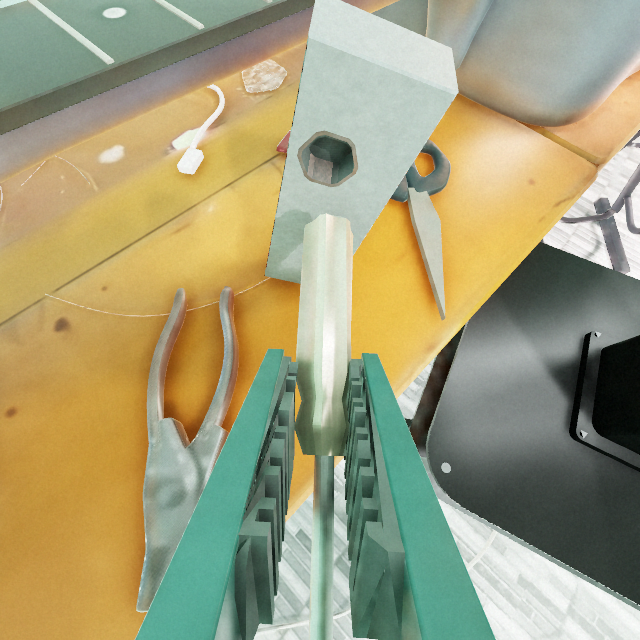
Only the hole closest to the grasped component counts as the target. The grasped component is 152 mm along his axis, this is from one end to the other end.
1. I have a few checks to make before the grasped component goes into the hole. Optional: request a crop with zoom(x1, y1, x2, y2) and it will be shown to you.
zoom(100, 70, 430, 400)
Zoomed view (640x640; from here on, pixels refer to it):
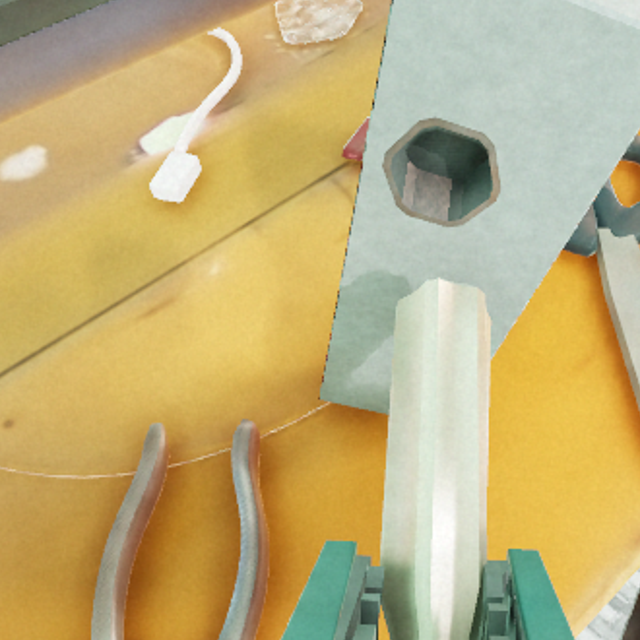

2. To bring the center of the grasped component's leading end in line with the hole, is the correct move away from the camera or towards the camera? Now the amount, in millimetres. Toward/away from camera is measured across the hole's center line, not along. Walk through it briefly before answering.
Leading end at (444, 300), hole at (442, 177)
Gap along the axis ≈ 19.1 mm
Pushed straight in, it lands at (453, 217)
Its miss has a component of 38.1 px away from the camera
Scale that way ≈ 4.93 px/mm
Offset = 38.1 / 4.93 = 7.7 mm
Final answer: Towards, 7.7 mm
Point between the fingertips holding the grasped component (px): (427, 623)
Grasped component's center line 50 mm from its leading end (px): (437, 596)
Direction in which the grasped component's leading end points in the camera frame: [0.03, -0.91, 0.41]
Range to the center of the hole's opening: 10.9 cm
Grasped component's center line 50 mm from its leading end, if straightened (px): (413, 595)
